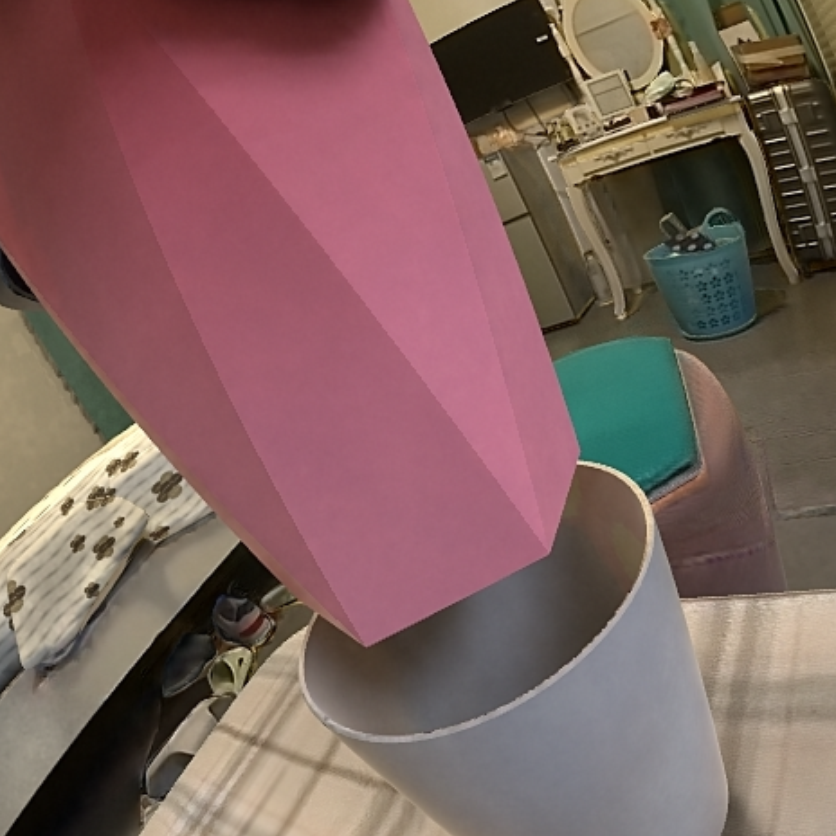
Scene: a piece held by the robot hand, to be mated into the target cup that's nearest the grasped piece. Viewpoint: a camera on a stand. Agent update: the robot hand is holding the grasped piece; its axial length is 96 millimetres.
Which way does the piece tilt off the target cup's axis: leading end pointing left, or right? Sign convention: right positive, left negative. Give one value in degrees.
-1
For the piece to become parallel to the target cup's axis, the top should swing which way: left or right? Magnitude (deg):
left, 1°
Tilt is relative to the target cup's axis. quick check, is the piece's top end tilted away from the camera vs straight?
yes
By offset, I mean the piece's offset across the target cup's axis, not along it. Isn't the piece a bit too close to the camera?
Yes
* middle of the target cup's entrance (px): (461, 576)
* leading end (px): (434, 526)
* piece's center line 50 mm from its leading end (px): (279, 256)
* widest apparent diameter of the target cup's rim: 383 px
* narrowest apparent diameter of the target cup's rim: 216 px
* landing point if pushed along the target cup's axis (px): (470, 583)
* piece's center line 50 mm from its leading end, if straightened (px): (273, 259)
